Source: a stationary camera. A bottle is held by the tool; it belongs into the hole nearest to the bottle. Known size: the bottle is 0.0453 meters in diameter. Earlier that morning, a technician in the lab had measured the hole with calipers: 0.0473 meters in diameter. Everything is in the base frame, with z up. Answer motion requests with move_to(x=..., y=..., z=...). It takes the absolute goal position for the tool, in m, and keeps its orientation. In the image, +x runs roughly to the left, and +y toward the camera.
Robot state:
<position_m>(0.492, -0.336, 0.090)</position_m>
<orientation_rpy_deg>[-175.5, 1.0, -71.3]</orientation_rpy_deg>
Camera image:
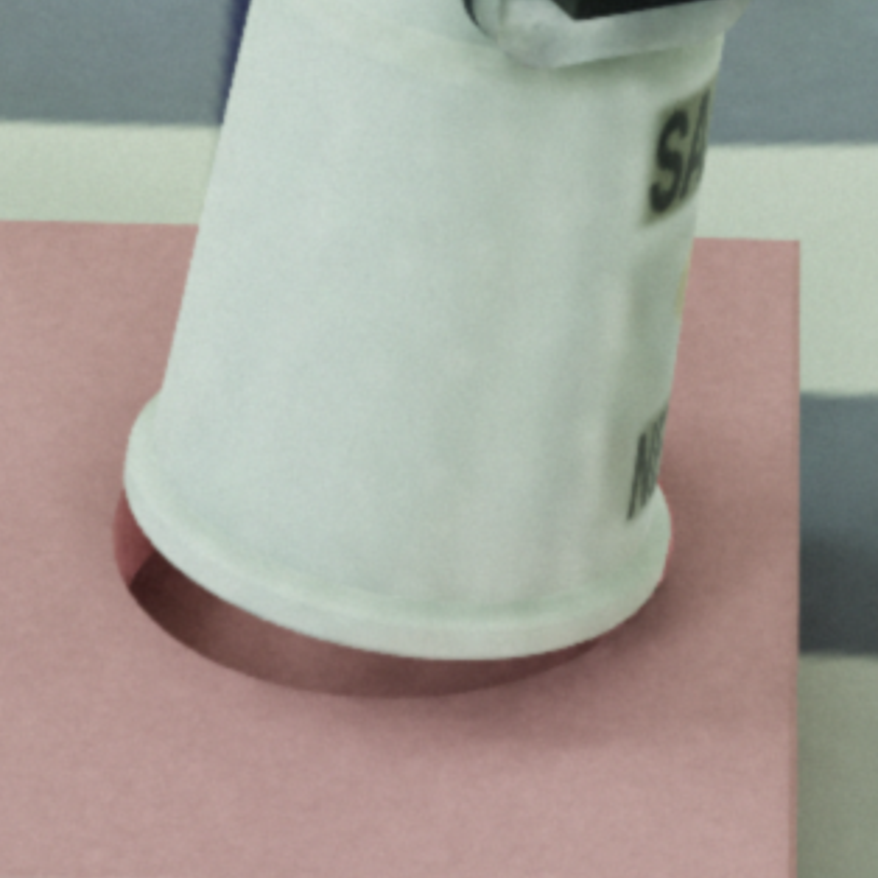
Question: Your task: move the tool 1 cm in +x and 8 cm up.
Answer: move_to(x=0.502, y=-0.336, z=0.170)
